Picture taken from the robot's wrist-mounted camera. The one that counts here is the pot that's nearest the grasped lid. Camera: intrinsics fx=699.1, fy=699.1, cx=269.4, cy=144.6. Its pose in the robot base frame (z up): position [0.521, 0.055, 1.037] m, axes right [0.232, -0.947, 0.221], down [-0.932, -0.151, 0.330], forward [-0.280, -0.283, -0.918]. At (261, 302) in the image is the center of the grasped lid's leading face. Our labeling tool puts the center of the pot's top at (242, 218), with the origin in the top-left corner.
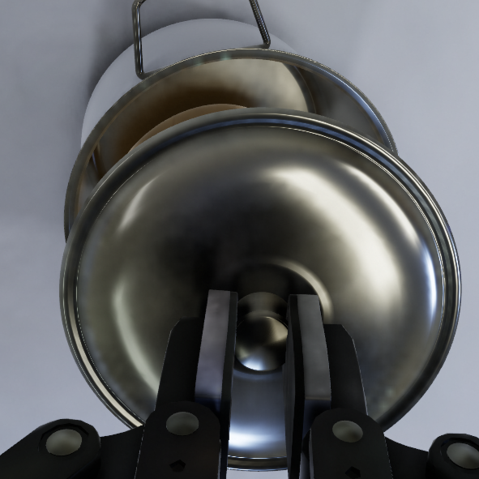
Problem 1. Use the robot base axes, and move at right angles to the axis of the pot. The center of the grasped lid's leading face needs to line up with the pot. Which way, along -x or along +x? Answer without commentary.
+x
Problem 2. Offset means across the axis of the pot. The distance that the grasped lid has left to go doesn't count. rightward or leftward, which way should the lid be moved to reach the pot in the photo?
rightward
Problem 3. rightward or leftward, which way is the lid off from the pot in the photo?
leftward
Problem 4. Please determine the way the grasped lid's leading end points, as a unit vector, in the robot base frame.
[-0.02, -0.21, -0.98]
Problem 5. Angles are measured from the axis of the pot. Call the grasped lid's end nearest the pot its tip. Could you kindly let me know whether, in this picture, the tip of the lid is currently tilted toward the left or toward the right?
The tip is tilted toward the right.
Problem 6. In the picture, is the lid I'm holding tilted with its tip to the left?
No
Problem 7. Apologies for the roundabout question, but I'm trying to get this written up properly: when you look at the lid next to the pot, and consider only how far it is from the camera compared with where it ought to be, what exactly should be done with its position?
Move it closer to the camera
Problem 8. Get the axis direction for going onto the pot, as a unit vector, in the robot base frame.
[0.00, 0.00, -1.00]
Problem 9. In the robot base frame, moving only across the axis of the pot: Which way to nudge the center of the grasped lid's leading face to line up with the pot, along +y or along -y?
+y
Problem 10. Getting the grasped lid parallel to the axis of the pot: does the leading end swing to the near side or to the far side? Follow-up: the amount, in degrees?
near side, 8°
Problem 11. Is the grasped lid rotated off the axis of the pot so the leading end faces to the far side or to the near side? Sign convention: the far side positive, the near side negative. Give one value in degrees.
8
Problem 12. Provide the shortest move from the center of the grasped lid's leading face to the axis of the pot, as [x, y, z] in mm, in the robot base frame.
[8.9, 1.2, 0.0]
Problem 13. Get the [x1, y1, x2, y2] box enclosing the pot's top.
[62, 48, 403, 363]
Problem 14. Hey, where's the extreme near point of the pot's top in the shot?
(178, 60)
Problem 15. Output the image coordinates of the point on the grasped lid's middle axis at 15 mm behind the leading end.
(262, 335)
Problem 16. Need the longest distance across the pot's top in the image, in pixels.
347 px
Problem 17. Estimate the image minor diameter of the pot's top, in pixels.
308 px
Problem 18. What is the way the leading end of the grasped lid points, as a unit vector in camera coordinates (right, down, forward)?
[-0.02, -0.27, 0.96]
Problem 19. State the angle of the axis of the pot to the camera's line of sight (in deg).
28°
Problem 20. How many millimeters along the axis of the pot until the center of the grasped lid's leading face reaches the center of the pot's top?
28.8 mm
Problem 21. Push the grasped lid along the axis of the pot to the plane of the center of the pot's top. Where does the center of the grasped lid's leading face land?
(239, 247)
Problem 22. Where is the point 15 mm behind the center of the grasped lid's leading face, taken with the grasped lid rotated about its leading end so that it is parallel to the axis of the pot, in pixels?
(275, 338)
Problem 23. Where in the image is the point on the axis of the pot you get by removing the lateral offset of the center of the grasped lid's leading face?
(265, 269)
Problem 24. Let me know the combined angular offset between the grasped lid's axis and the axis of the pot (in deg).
12°
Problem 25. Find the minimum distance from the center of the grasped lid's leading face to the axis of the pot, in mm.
9.0 mm
